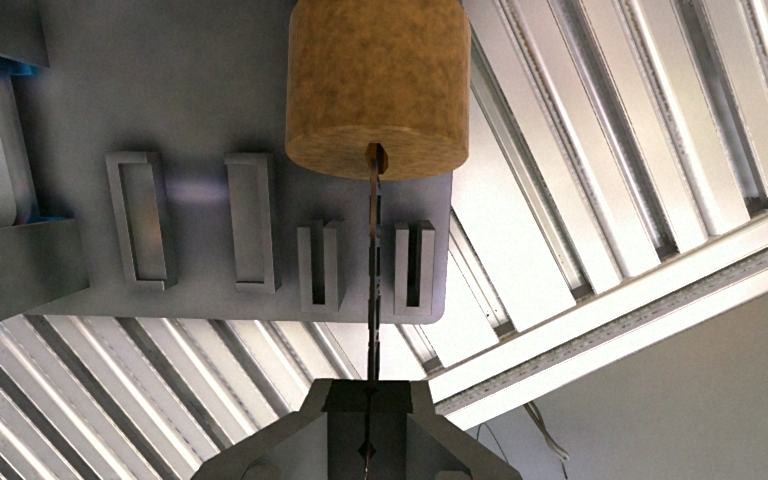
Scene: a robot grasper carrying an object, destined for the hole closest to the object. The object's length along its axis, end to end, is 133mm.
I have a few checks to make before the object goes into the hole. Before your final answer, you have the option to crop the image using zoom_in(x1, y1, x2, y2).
zoom_in(130, 60, 520, 450)
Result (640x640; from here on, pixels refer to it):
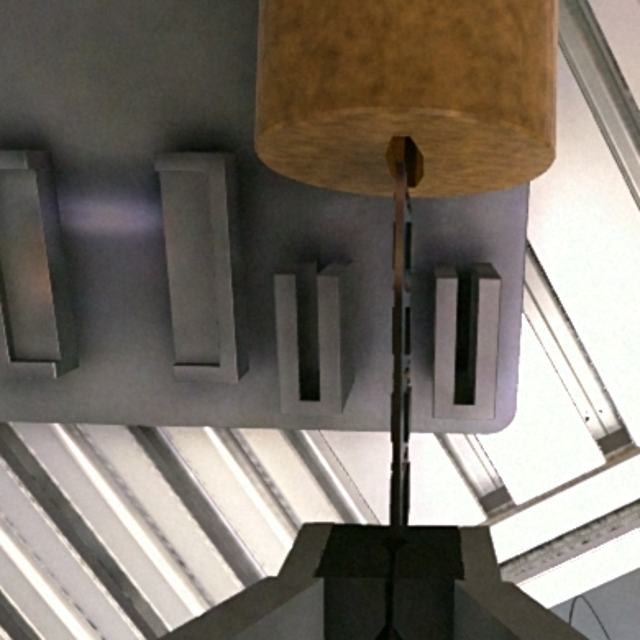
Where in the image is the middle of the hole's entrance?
(406, 166)
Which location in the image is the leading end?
(404, 186)
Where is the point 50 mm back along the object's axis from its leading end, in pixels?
(401, 455)
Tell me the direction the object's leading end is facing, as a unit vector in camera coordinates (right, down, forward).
[0.01, -1.00, 0.05]
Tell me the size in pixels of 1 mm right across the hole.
5.4
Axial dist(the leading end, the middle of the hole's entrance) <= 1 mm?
No
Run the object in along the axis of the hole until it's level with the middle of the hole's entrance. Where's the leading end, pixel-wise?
(405, 170)
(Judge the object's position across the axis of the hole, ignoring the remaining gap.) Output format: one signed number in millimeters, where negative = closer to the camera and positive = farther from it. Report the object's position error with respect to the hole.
3
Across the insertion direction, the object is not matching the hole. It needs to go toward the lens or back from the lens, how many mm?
Toward the lens, 3 mm.
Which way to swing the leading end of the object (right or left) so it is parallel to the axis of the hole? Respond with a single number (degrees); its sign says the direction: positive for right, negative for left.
1
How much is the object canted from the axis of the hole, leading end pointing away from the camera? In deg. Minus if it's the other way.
1
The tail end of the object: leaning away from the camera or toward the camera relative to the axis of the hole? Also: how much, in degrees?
Toward, 1 degree
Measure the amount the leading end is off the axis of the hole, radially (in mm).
3 mm
